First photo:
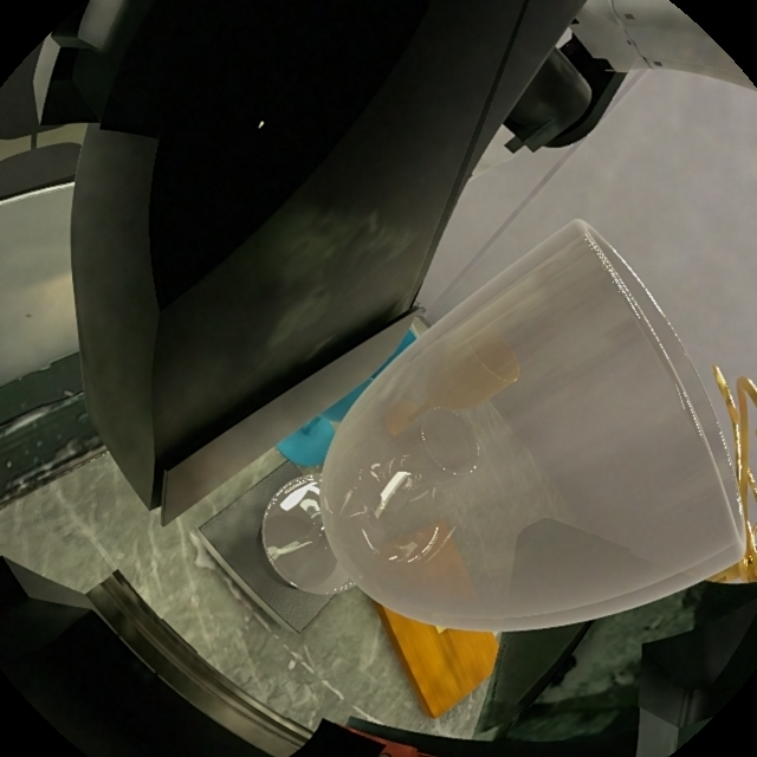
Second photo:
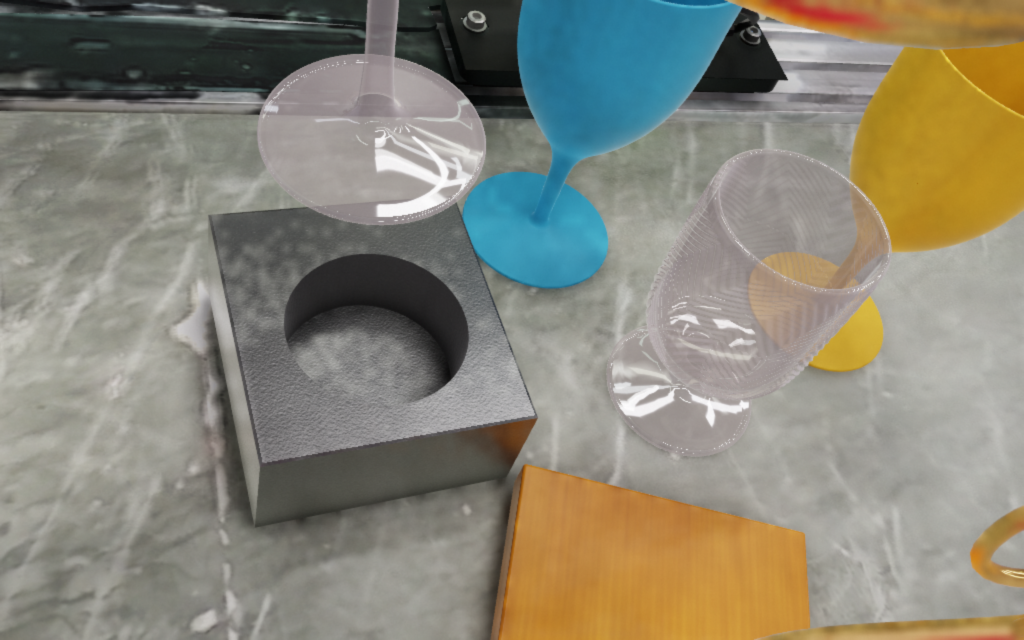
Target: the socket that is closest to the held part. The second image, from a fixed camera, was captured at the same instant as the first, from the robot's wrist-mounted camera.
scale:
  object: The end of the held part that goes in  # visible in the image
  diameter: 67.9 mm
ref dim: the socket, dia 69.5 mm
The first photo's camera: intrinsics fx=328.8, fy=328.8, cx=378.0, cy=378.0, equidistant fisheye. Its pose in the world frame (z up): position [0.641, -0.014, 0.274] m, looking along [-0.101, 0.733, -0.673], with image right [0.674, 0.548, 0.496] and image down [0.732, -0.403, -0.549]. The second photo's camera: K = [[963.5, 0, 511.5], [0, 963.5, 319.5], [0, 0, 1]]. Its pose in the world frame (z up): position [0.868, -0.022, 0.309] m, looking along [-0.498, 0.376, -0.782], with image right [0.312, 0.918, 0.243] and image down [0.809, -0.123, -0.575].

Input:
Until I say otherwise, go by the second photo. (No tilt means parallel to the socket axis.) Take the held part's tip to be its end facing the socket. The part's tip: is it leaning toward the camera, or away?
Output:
away
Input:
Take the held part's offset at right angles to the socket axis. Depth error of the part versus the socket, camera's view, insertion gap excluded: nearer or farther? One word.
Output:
farther
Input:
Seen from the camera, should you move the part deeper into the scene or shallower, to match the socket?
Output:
Shallower
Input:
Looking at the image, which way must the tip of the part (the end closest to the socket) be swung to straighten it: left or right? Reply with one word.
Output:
left
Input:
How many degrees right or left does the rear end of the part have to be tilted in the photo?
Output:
4° right.
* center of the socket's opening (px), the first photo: (298, 547)
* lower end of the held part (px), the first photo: (323, 533)
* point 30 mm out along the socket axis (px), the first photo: (310, 542)
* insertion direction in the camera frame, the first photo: [-0.50, 0.55, 0.67]
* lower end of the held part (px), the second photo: (373, 138)
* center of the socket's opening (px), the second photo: (378, 325)
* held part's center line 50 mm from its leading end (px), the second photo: (383, 3)
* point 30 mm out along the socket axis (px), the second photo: (389, 277)
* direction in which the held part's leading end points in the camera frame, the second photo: [-0.17, 0.54, 0.82]
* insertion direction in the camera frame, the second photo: [-0.24, 0.57, 0.78]
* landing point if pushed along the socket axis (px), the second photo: (341, 314)
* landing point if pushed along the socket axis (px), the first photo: (282, 550)
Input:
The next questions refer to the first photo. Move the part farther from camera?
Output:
Yes
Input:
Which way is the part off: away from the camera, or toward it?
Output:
toward
